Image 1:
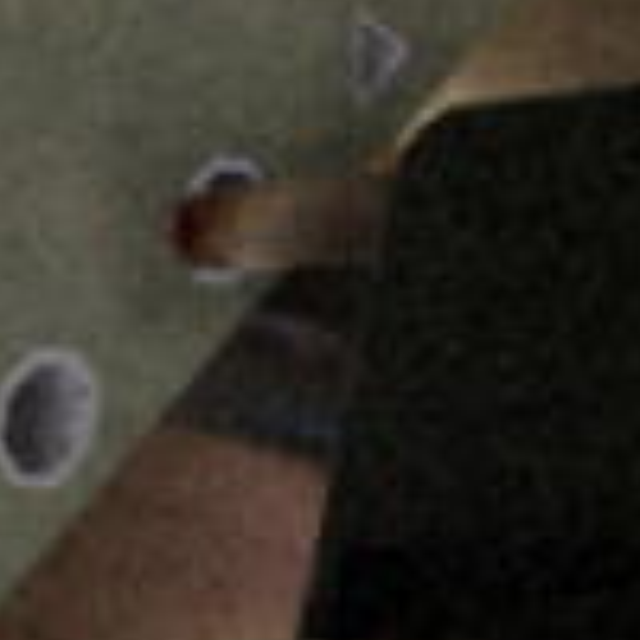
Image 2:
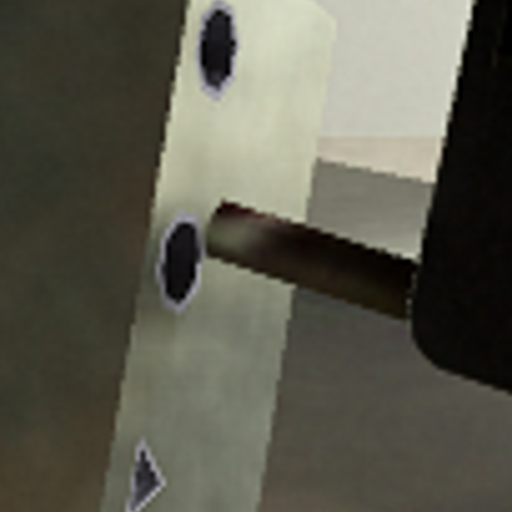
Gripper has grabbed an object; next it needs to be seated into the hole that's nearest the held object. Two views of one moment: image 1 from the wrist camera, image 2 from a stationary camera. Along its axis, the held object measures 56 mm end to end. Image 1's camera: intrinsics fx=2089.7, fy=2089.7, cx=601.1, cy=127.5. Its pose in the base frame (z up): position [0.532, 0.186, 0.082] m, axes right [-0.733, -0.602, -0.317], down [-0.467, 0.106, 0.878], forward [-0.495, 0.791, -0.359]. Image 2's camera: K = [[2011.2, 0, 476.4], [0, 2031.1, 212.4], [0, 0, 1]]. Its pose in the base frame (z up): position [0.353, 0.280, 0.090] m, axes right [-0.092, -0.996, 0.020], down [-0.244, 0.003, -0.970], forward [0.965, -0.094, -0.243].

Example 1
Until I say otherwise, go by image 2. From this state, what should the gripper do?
Tilt the object's rear end 11° toward the top of the picture and 4° nearer to the camera, pivoting on its leading end. Shift the object 2.5 mm toward the bottom of the picture and 2.3 mm nearer to the camera. Then slide it straight in.
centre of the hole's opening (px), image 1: [225, 221]
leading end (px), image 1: [201, 230]
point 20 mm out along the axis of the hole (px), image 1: [534, 268]
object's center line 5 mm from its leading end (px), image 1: [280, 223]
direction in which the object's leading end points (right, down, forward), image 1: [-0.89, 0.09, 0.45]
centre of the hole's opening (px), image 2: [181, 261]
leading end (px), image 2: [218, 229]
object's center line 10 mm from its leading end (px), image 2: [348, 271]
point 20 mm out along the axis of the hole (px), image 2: [454, 293]
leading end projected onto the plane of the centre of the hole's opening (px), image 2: [199, 227]
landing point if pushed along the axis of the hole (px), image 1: [180, 227]
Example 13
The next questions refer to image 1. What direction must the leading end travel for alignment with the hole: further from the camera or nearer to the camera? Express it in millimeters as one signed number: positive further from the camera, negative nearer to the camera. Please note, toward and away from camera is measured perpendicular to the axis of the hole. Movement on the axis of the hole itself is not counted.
+3.3
